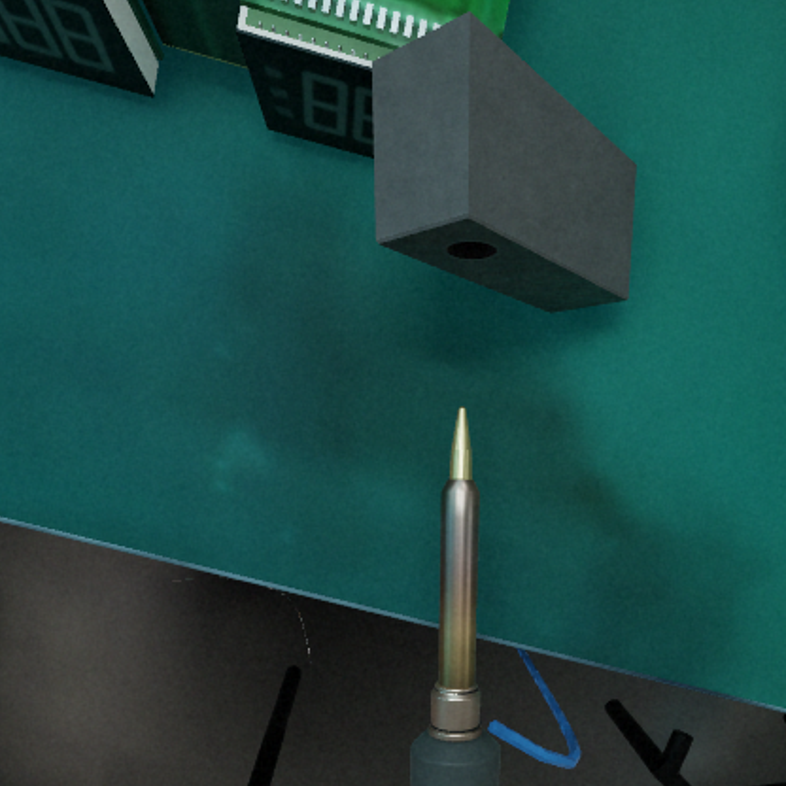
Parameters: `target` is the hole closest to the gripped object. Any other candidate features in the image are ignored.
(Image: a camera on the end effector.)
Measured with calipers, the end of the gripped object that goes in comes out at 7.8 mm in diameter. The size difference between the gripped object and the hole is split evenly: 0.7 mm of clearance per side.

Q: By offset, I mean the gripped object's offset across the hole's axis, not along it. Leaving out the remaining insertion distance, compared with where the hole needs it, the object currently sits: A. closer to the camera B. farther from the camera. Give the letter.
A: B
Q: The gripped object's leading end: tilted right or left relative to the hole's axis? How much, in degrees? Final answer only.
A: 1° right
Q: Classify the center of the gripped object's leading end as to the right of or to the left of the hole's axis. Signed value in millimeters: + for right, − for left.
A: -2
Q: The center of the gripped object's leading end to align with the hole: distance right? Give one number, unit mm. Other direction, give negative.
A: +2
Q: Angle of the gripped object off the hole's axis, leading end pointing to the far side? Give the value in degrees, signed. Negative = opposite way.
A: +1
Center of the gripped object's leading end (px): (462, 406)
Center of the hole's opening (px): (471, 250)
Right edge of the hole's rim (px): (496, 251)
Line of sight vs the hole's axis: 73°
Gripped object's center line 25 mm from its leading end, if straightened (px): (461, 536)
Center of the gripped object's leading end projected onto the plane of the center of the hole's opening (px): (463, 254)
